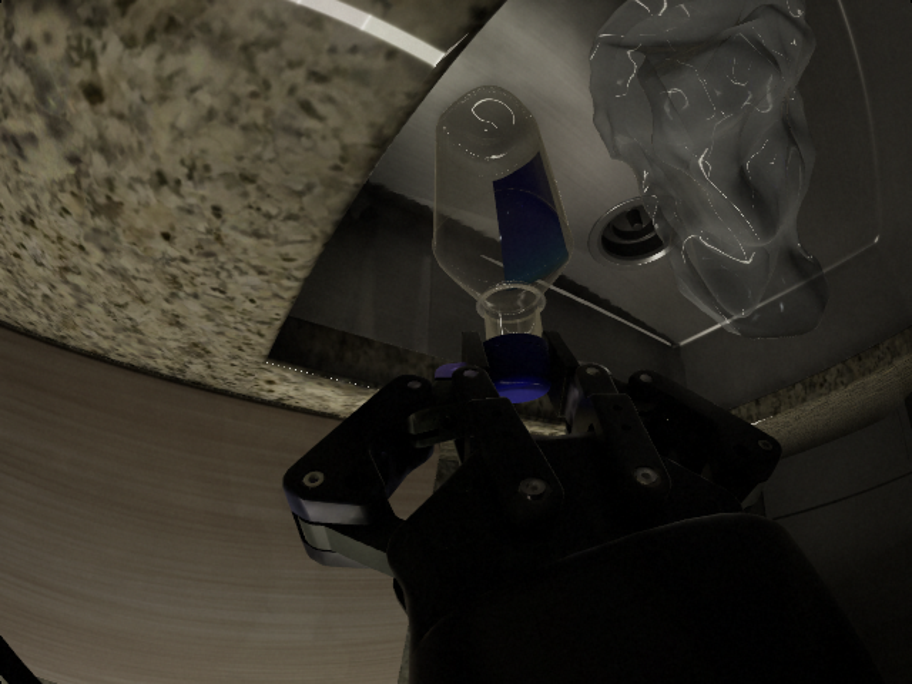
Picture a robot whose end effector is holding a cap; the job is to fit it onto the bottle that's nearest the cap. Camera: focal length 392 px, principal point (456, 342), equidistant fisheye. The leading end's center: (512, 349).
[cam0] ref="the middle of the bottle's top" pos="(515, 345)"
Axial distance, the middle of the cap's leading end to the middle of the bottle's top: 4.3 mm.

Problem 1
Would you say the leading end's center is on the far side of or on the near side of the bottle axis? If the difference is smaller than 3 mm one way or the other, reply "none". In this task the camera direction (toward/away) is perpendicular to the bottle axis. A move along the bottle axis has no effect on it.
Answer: Near side
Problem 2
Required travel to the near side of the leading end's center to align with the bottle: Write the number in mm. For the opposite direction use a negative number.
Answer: -5.4
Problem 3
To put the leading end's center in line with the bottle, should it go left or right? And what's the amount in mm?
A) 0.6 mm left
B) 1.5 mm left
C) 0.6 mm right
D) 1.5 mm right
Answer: D
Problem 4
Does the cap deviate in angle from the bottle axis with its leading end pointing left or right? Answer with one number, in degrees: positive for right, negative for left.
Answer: 0
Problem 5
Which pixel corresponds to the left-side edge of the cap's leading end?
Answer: (477, 352)
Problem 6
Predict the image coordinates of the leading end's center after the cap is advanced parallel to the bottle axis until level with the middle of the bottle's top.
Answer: (511, 340)
